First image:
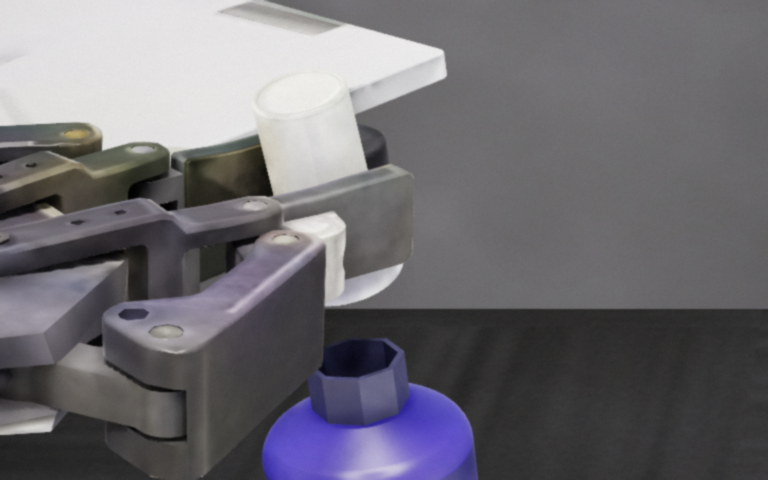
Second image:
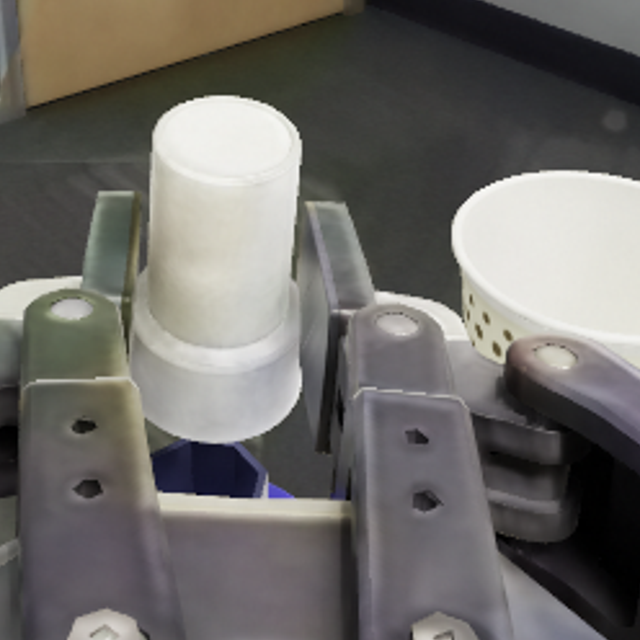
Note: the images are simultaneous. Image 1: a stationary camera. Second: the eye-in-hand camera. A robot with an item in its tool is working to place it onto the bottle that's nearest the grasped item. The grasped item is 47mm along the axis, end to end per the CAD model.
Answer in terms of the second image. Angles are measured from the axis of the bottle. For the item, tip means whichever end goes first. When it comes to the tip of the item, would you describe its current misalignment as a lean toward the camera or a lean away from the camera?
Away
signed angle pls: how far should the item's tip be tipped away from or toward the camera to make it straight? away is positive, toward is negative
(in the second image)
-8.9°
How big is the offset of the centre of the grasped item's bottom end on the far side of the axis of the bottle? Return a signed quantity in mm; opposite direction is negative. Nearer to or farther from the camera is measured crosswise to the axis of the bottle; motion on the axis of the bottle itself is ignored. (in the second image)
-2.1
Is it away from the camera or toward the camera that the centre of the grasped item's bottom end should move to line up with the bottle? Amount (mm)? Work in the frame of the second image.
Away, 2.1 mm
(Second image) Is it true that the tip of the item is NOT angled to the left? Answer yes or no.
no
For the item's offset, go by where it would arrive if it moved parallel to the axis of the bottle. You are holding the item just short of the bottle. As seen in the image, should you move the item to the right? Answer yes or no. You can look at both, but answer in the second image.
No
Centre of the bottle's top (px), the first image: (354, 358)
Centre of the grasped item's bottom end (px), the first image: (342, 271)
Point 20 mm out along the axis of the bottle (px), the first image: (344, 281)
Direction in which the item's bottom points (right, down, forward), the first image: [0.19, 0.83, 0.52]
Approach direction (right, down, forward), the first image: [0.12, 0.91, 0.39]
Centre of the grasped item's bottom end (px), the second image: (212, 372)
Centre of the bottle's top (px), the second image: (200, 482)
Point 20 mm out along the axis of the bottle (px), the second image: (197, 385)
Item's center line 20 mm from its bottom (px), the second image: (218, 278)
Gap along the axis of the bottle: 24.0 mm
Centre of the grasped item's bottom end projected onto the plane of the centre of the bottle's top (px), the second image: (216, 490)
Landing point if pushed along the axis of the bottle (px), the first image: (355, 364)
